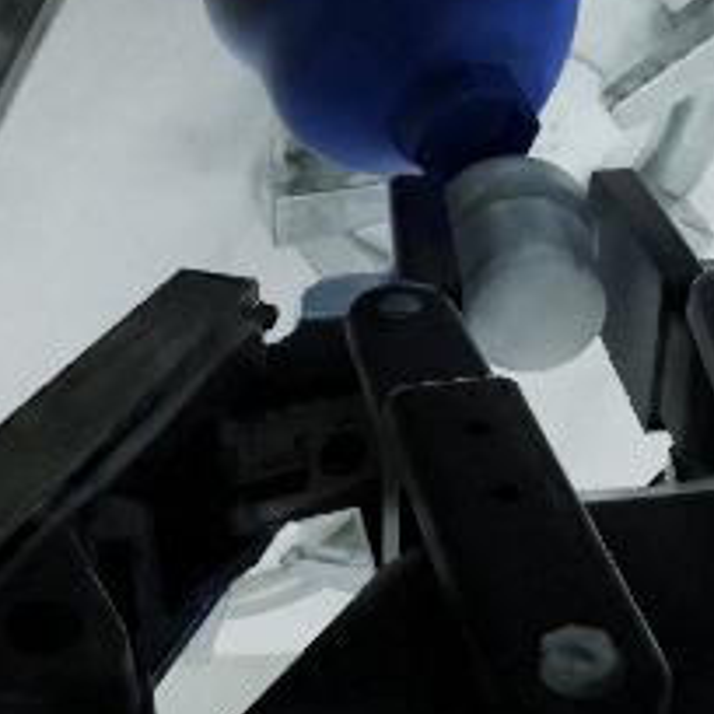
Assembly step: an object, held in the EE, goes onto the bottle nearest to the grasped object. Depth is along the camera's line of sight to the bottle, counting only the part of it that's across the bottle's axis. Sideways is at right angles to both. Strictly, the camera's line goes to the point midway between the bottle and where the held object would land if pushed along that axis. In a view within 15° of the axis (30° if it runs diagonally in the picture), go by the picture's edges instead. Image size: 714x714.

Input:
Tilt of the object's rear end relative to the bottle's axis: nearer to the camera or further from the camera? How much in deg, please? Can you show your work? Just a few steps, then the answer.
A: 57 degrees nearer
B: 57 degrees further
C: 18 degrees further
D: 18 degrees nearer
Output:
Leading end at (509, 228)
20 mm back along its center line: (532, 302)
If it were straight, that would be at (561, 325)
The difference has a component of 27.8 px nearer to the camera
At about 4.5 px/mm, that's 27.8 / 4.5 = 6.2 mm
Its rear end leans asin(6.2 / 20) = 18° that way, so its leading end points further from the camera
So: D

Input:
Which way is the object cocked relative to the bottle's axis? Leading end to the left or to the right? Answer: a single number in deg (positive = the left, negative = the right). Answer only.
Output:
-5

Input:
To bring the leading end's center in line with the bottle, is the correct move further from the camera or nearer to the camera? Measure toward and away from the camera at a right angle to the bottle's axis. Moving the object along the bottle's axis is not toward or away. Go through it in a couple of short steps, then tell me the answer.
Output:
Leading end at (509, 228), bottle at (478, 142)
Gap along the axis ≈ 7.1 mm
Pushed straight on, it lands at (492, 198)
Its miss has a component of 55.6 px further from the camera
Scale that way ≈ 4.77 px/mm
Offset = 55.6 / 4.77 = 11.7 mm
So: Nearer
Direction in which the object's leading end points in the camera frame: [-0.06, -0.40, 0.91]
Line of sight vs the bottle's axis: 44 degrees
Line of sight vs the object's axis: 31 degrees
